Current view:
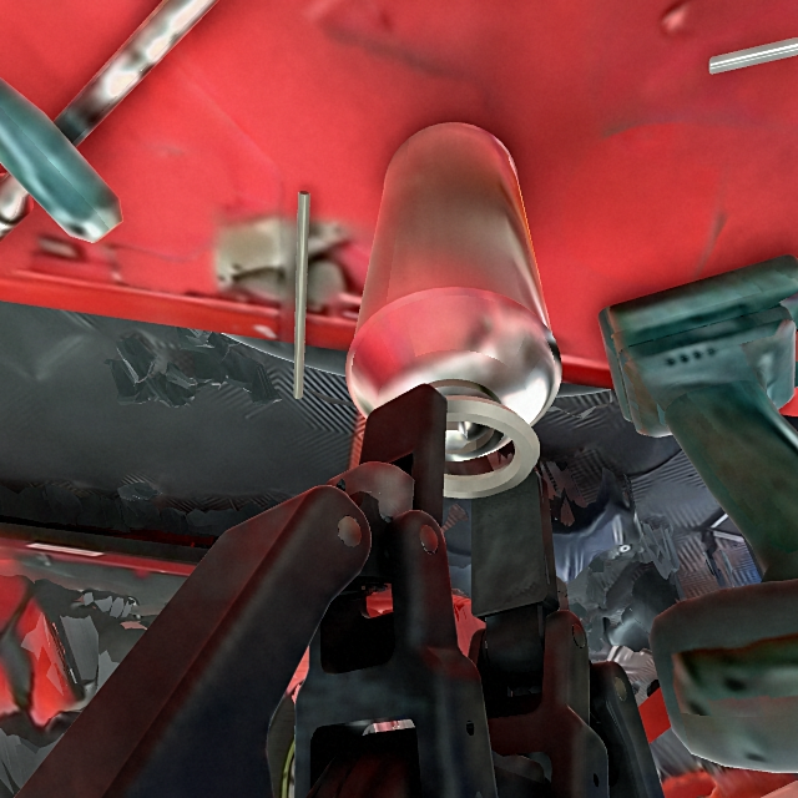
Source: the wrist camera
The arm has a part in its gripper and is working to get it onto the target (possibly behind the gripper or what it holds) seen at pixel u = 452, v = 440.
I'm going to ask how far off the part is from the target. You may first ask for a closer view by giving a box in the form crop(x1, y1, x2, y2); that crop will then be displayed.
crop(370, 260, 630, 520)
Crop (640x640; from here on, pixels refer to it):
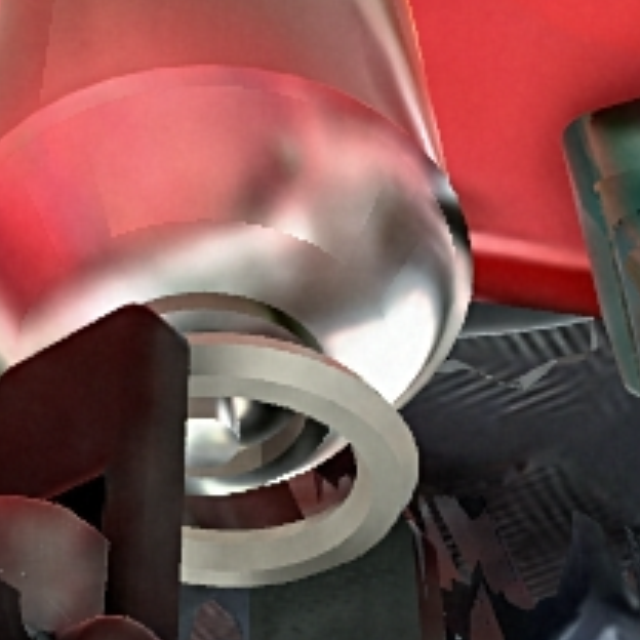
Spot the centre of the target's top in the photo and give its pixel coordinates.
(202, 443)
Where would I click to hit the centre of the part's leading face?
(222, 449)
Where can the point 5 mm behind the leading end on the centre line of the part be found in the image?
(221, 486)
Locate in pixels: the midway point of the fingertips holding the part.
(225, 447)
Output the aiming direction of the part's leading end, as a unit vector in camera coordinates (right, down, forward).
[0.10, -0.75, 0.65]
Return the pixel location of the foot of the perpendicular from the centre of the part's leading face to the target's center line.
(203, 463)
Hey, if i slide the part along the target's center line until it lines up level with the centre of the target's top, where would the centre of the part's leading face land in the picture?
(222, 430)
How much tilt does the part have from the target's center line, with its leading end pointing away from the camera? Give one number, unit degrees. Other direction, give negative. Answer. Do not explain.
-6
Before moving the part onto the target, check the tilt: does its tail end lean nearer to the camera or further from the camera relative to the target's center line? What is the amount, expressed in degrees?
6° further
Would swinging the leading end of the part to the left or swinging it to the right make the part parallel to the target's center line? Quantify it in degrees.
3° left
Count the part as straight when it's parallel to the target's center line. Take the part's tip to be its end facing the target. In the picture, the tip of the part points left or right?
right
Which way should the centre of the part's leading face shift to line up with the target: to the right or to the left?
left
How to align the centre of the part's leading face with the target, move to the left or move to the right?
left
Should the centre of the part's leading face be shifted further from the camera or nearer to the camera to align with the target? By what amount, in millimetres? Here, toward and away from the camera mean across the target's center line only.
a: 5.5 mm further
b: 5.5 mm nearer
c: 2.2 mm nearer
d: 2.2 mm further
d
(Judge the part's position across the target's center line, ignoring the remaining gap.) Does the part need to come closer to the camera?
No.
